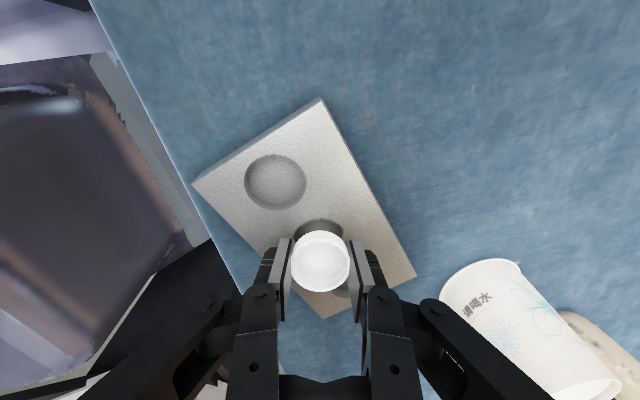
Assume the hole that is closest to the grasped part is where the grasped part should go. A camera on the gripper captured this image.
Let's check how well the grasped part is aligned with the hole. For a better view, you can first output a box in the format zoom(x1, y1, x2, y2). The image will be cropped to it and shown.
zoom(260, 190, 370, 300)
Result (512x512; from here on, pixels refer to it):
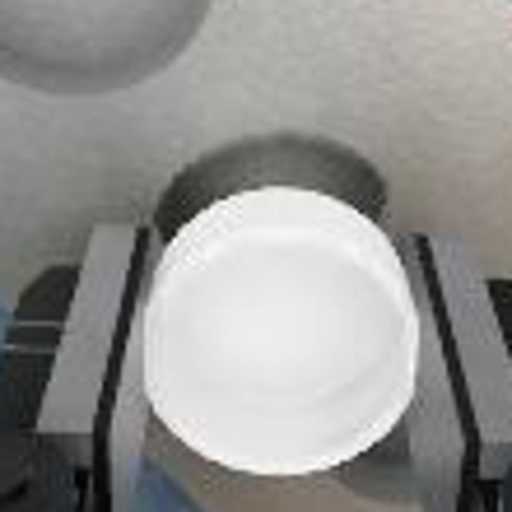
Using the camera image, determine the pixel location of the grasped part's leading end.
(279, 296)
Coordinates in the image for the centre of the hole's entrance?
(274, 235)
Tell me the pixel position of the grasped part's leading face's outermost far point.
(293, 400)
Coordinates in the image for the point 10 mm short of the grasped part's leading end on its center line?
(280, 340)
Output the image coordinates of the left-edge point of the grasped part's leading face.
(158, 310)
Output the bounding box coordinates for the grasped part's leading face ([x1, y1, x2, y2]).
[157, 184, 402, 400]
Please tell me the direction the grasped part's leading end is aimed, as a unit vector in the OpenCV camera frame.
[-0.01, -0.30, 0.95]
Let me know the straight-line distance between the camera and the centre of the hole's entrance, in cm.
15.0 cm
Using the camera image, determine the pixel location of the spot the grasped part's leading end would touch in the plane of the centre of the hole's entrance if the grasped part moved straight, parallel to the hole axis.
(271, 235)
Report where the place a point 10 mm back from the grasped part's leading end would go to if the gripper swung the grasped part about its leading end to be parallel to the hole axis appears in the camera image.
(287, 353)
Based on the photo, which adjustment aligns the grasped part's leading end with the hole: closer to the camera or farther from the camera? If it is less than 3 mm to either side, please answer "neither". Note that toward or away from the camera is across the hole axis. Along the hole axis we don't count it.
neither
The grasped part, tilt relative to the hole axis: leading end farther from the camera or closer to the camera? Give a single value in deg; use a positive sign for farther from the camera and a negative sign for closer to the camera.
11
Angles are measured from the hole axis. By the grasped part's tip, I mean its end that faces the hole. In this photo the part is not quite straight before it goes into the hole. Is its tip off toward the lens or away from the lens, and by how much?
Away from the lens, 11°
